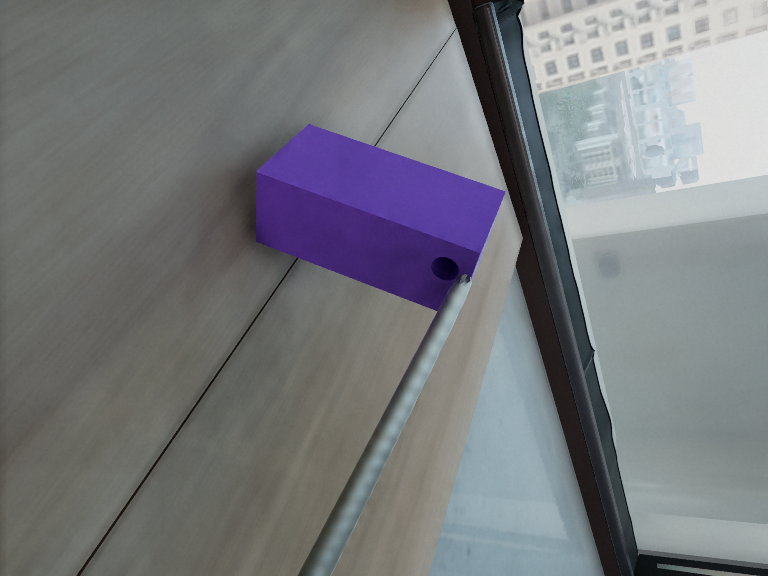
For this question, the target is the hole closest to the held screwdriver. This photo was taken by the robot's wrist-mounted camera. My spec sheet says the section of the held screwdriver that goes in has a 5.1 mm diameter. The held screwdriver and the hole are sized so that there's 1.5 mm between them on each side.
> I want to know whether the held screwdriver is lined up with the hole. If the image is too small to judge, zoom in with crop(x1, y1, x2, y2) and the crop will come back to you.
crop(400, 210, 520, 330)
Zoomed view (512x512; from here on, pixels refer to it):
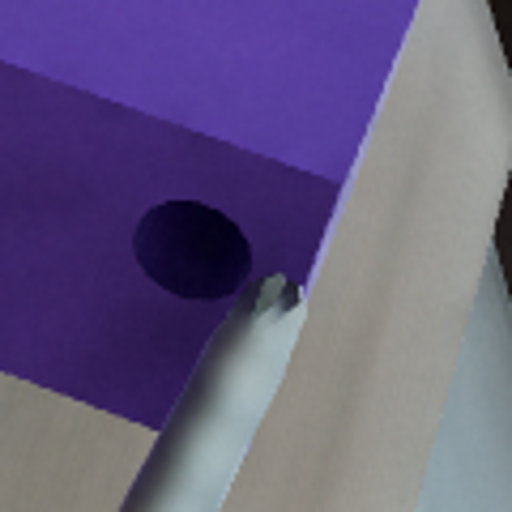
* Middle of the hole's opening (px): (192, 251)
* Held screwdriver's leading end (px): (284, 282)
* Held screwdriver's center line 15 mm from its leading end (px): (208, 430)
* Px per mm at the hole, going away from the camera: 11.5
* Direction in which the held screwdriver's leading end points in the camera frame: [0.41, -0.61, 0.68]
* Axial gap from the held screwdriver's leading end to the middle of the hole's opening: 3.4 mm
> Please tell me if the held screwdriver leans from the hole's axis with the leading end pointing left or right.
Right
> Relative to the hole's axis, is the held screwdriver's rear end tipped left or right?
Left
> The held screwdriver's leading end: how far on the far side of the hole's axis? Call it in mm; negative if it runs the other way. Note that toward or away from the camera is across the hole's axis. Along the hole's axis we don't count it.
-3.5
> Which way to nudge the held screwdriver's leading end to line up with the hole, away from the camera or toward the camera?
Away
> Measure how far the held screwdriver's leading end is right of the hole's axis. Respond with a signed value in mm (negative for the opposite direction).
6.4
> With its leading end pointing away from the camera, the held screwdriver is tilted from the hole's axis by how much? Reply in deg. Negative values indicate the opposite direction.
-2
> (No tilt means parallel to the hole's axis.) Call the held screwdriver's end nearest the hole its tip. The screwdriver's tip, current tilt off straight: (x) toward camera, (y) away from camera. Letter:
x
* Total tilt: 4 degrees
